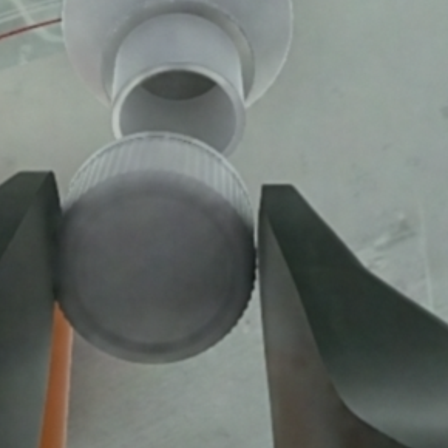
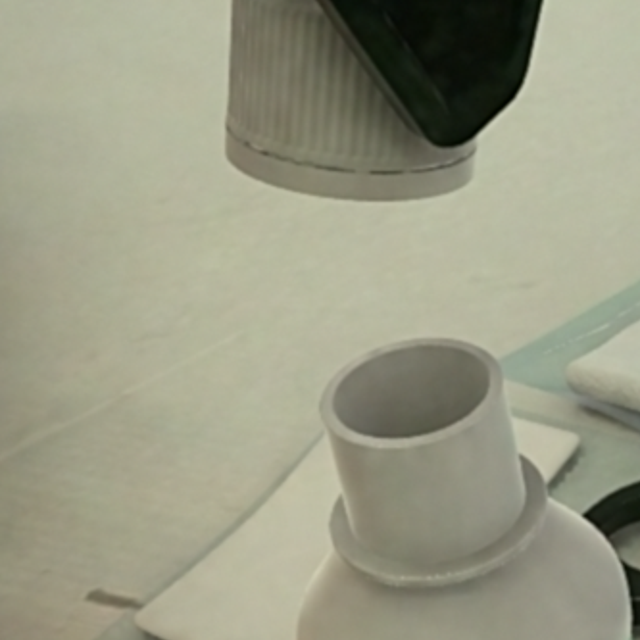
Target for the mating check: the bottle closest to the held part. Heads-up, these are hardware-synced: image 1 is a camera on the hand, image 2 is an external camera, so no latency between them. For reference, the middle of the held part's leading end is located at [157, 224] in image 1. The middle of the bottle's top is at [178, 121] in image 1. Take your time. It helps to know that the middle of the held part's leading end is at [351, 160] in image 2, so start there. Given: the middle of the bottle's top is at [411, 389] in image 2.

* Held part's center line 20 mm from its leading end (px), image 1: [152, 271]
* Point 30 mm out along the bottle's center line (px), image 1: [178, 224]
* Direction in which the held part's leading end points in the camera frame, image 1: [0.00, -0.29, 0.96]
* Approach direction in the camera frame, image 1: [-0.02, -0.56, 0.83]
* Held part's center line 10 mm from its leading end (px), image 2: [356, 74]
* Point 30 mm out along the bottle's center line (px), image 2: [362, 174]
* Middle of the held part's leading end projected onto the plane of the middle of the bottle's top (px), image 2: [401, 377]
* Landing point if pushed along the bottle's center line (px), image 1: [160, 119]
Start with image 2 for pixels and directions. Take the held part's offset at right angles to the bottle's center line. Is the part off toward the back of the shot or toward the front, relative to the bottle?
Toward the back
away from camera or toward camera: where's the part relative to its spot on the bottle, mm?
away from camera, 2.9 mm
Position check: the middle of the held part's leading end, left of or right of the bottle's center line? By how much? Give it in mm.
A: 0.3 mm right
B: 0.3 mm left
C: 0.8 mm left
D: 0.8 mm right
C
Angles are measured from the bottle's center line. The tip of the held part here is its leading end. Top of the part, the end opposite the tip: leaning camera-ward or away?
Away
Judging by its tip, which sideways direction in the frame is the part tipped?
Left
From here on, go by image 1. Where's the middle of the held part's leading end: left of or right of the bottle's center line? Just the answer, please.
Left
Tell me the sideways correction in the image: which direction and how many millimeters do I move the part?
Right, 3.0 mm
